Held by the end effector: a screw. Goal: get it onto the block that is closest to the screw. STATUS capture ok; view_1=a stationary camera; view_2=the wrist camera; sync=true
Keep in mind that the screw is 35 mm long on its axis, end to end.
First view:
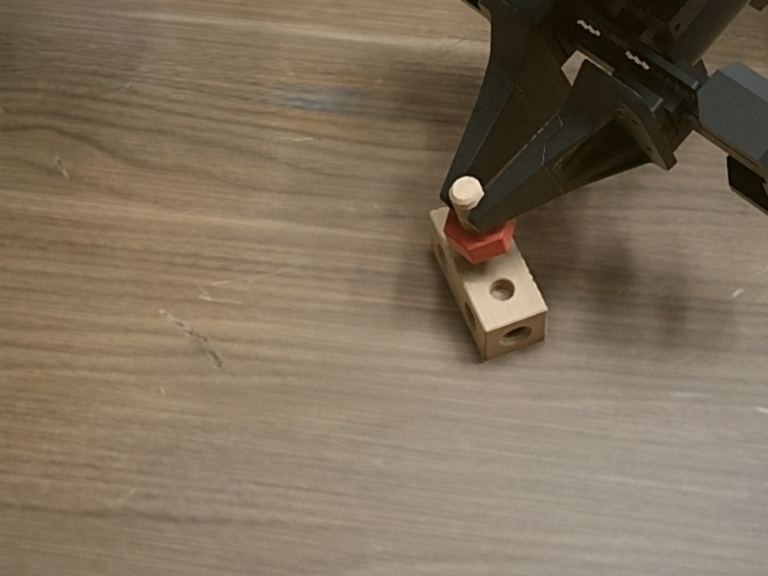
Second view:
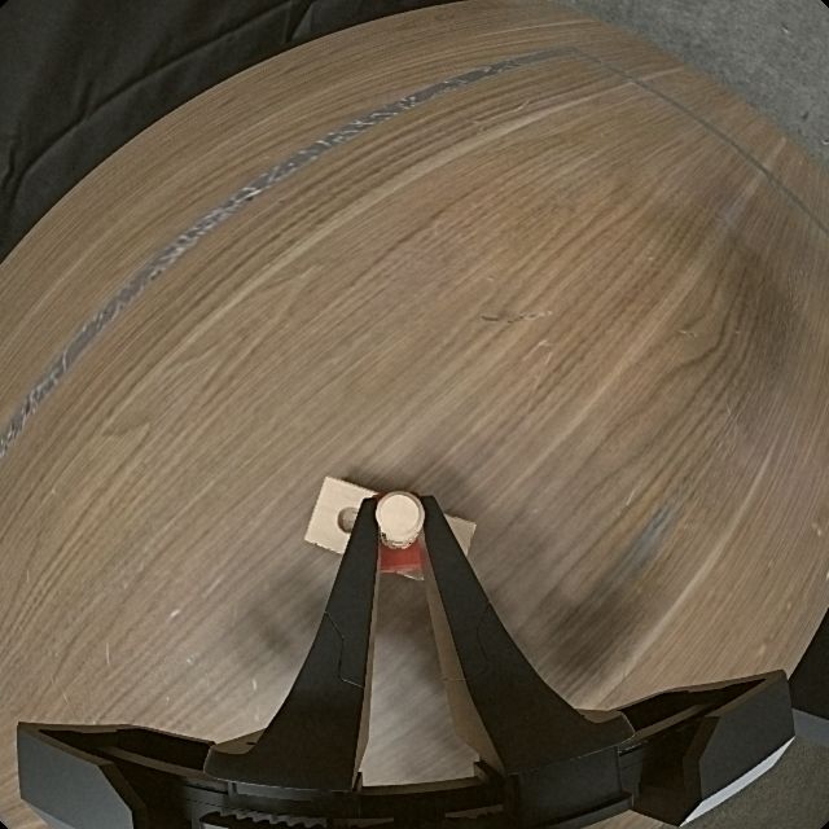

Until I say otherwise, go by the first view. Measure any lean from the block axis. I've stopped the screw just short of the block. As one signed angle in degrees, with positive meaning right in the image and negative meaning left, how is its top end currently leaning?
-12°
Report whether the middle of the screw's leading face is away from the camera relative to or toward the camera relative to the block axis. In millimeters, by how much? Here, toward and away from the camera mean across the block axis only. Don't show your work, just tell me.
4 mm away
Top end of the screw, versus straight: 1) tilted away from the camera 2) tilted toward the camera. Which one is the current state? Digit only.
2
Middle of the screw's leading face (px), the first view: (482, 233)
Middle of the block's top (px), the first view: (487, 259)
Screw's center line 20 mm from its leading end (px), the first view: (472, 208)
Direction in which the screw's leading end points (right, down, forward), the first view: [0.25, 0.45, 0.86]
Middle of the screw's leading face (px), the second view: (396, 536)
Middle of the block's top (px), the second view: (388, 533)
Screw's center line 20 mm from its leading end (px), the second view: (398, 524)
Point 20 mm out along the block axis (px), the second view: (381, 533)
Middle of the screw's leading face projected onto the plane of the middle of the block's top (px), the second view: (399, 536)
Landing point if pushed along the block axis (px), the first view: (482, 250)
